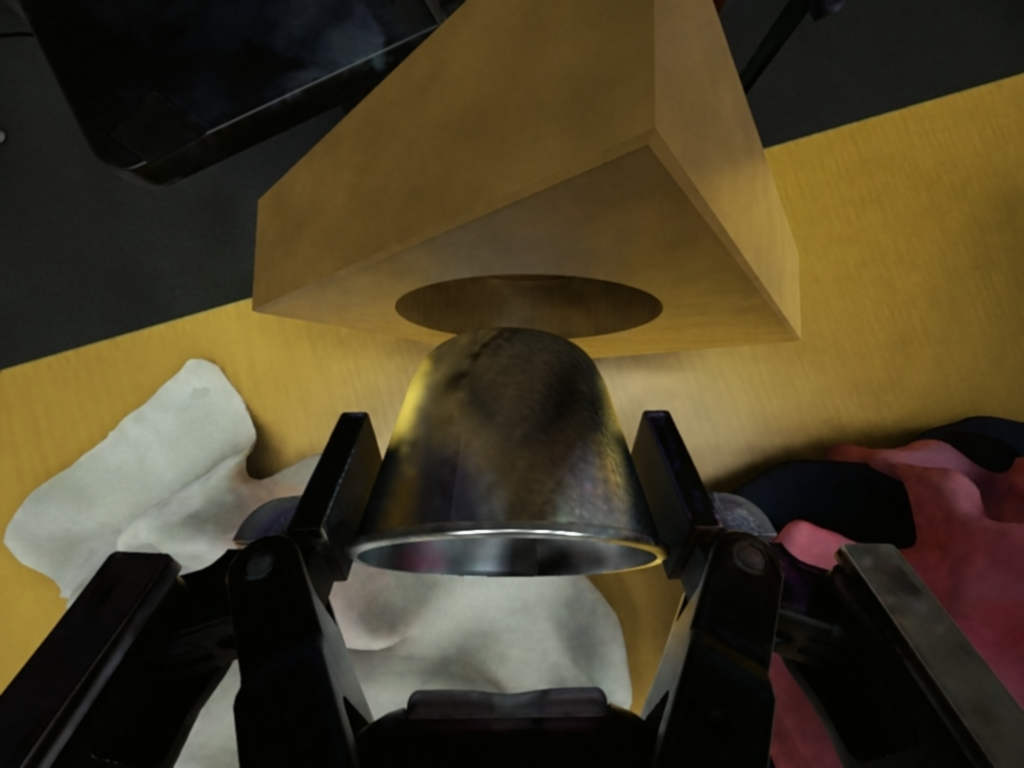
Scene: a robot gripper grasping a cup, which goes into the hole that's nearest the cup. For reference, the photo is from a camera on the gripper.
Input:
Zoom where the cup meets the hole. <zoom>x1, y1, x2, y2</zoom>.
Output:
<zoom>300, 170, 850, 720</zoom>
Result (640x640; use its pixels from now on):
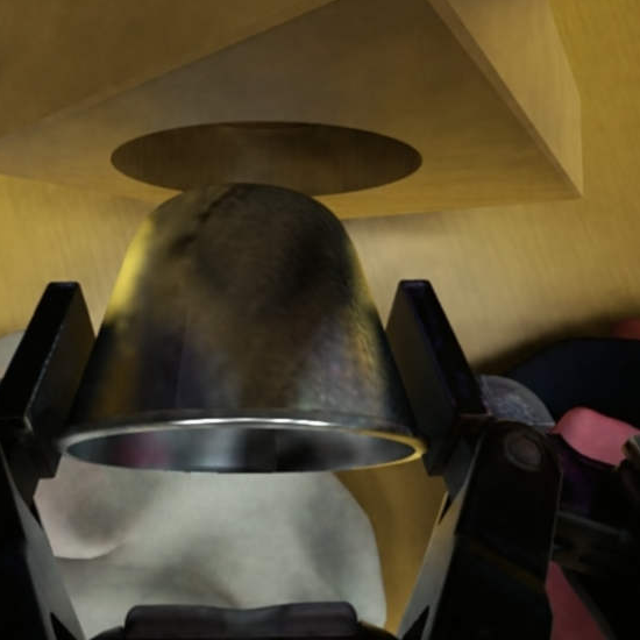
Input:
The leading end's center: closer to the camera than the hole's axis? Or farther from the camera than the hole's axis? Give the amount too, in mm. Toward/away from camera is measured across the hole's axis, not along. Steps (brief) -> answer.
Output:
Leading end at (242,242), hole at (264,171)
Gap along the axis ≈ 14.3 mm
Pushed straight in, it lands at (243,192)
Its miss has a component of 20.8 px farther from the camera
Scale that way ≈ 0.81 px/mm
Offset = 20.8 / 0.81 = 25.7 mm
Answer: farther, 25.7 mm
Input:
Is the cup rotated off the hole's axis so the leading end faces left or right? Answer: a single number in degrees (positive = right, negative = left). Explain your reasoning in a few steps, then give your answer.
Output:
Leading end at (242,242)
50 mm back along its center line: (241,428)
If it were straight, that would be at (239,422)
The difference has a component of 3.3 px right
At about 3.96 px/mm, that's 3.3 / 3.96 = 0.8 mm
Its back end leans asin(0.8 / 50) = 1° that way, so its leading end points left
Answer: -1
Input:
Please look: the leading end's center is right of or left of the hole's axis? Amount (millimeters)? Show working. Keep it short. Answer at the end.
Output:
Leading end at (242,242), hole at (264,171)
Gap along the axis ≈ 14.3 mm
Pushed straight in, it lands at (243,192)
Its miss has a component of 20.4 px left
Scale that way ≈ 3.88 px/mm
Offset = 20.4 / 3.88 = 5.3 mm
Answer: left, 5.3 mm
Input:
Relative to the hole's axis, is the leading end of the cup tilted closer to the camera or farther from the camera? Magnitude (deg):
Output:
farther, 27 degrees
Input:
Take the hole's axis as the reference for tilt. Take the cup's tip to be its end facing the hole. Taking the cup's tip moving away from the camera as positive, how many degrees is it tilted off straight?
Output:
27°
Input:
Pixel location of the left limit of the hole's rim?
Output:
(116,170)
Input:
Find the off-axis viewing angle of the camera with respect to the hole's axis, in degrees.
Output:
77 degrees
